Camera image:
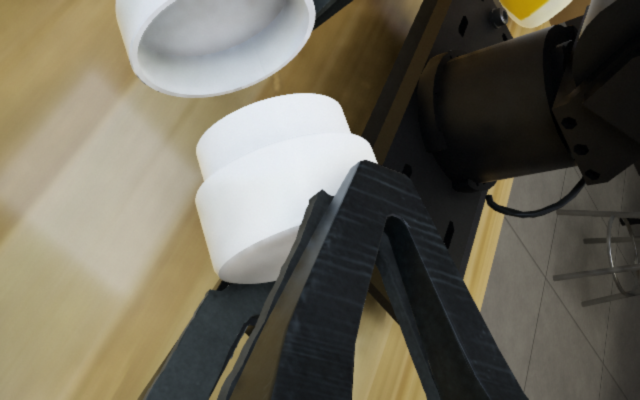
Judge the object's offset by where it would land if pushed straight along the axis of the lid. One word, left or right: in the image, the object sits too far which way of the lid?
right
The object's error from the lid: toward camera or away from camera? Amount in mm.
Away from camera, 14.5 mm.
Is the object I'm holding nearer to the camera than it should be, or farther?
It's farther than it should be.
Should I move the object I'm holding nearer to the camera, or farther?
I should move it nearer.
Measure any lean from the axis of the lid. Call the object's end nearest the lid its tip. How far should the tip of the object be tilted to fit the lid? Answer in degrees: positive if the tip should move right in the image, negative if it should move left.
-2°
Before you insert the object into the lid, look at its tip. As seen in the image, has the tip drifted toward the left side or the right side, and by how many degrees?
The right side, 2 degrees
